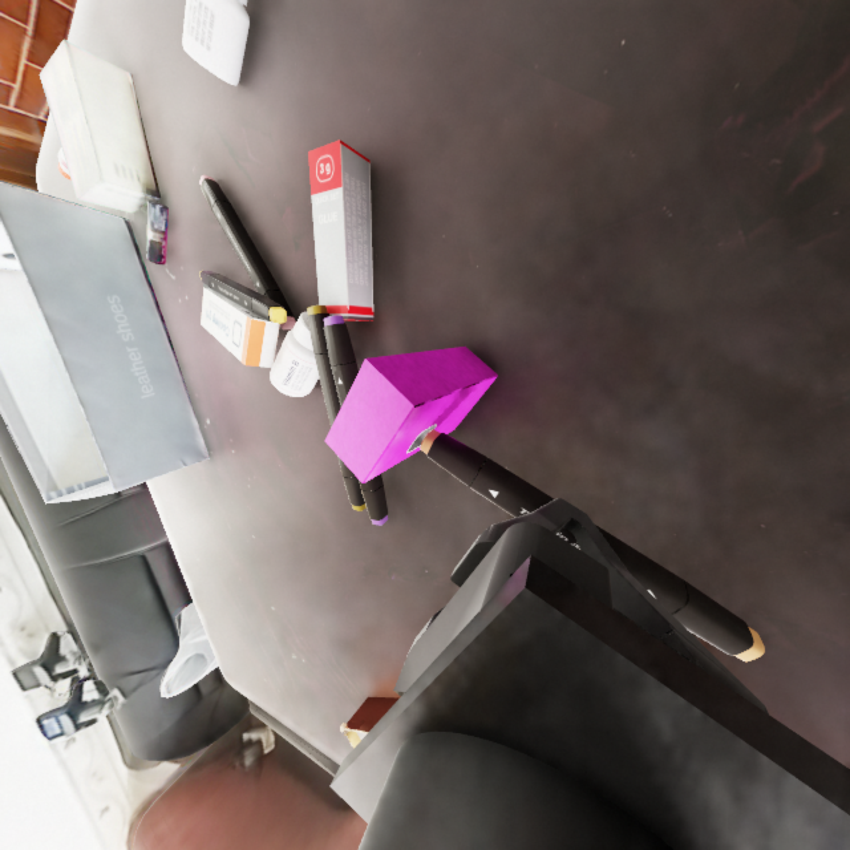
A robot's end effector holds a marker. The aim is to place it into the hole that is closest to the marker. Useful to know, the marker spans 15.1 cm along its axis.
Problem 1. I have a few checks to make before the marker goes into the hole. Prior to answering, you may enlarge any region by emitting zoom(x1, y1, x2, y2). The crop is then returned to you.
zoom(350, 370, 510, 530)
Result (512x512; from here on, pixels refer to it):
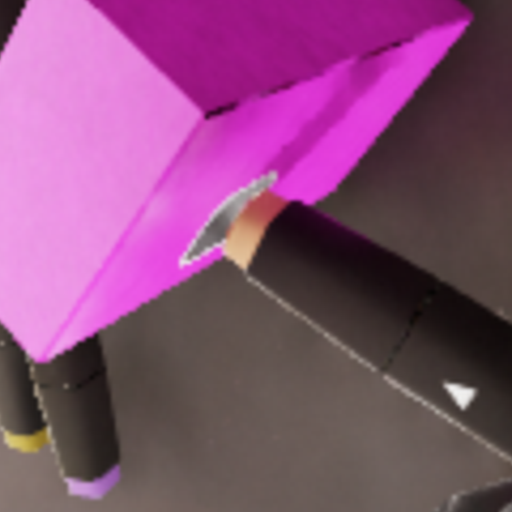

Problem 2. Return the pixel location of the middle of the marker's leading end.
[242, 218]

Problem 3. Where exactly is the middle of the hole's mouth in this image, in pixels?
[228, 219]

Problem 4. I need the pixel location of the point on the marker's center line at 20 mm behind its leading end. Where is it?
[352, 289]

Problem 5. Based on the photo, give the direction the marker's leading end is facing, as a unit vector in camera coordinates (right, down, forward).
[-0.82, -0.52, 0.23]

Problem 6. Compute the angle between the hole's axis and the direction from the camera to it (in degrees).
78

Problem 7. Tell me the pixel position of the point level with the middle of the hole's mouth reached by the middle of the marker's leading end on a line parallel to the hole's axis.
[234, 210]

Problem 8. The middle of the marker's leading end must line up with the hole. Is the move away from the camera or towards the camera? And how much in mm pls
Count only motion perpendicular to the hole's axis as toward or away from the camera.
Can't tell exactly from this view: somewhere between 6.0 mm towards and 7.0 mm away. A closer look or another angle would help.

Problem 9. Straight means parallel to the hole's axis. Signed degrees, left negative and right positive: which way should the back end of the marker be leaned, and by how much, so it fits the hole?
-12°

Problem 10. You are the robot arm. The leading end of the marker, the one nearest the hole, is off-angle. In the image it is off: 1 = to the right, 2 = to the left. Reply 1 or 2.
2
